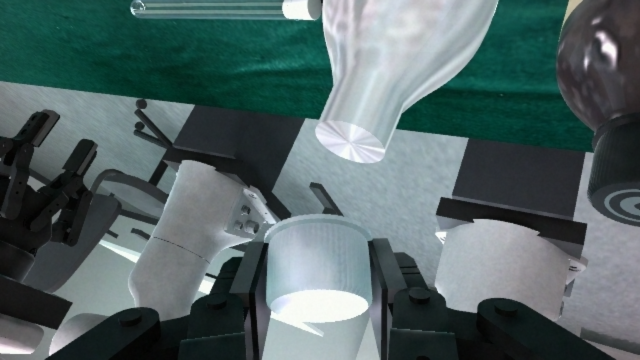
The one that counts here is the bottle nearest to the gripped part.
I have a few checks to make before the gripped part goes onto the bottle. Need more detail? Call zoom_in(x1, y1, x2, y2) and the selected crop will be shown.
zoom_in(180, 40, 460, 320)
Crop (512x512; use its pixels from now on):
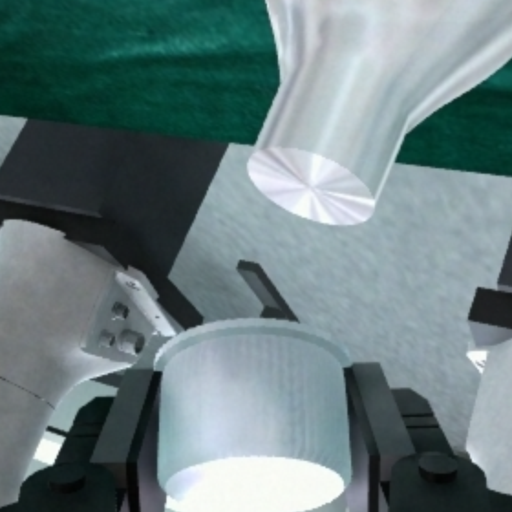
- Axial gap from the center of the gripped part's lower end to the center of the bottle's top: 36.8 mm
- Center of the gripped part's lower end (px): (253, 366)
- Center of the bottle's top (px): (309, 188)
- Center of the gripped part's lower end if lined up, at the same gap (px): (239, 361)
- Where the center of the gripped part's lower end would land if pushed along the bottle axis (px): (322, 193)
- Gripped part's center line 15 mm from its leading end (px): (254, 447)
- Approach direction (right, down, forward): [0.36, -0.86, 0.37]
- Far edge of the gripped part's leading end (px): (243, 406)
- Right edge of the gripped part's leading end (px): (347, 373)

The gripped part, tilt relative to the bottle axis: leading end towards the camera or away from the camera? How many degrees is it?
14° away

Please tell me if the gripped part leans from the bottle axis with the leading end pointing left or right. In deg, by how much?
20° left
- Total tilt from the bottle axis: 24°
